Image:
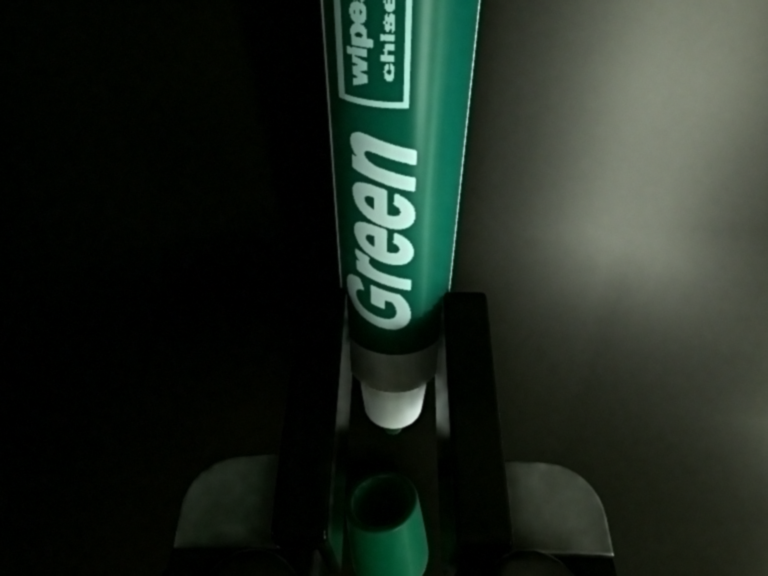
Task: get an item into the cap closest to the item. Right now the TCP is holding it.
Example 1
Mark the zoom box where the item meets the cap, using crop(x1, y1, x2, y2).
crop(210, 186, 600, 576)
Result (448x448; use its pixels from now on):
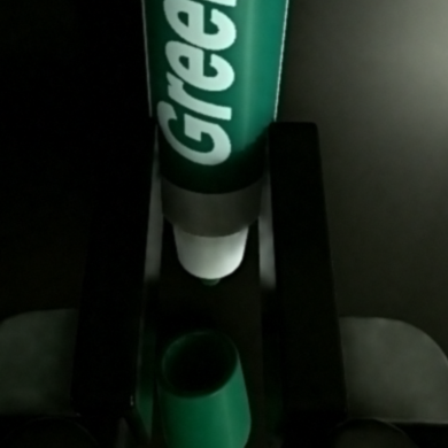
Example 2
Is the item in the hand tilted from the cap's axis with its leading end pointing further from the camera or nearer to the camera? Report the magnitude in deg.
8 degrees further
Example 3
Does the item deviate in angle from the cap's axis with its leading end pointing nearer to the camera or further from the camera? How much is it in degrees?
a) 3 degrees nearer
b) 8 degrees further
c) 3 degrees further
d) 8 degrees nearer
b
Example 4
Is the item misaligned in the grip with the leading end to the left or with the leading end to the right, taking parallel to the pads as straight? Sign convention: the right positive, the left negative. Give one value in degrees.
0
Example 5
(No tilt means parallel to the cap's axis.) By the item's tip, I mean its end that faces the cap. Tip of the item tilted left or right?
Left
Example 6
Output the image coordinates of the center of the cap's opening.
(196, 360)
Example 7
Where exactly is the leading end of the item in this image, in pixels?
(209, 278)
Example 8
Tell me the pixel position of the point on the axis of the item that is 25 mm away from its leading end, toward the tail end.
(211, 178)
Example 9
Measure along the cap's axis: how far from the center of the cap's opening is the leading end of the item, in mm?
20 mm
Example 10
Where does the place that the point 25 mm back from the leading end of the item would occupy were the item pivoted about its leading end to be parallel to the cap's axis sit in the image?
(185, 168)
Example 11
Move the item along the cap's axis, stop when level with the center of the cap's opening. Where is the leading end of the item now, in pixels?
(225, 350)
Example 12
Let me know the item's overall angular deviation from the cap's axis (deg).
11
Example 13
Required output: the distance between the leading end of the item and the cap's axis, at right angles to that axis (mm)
6
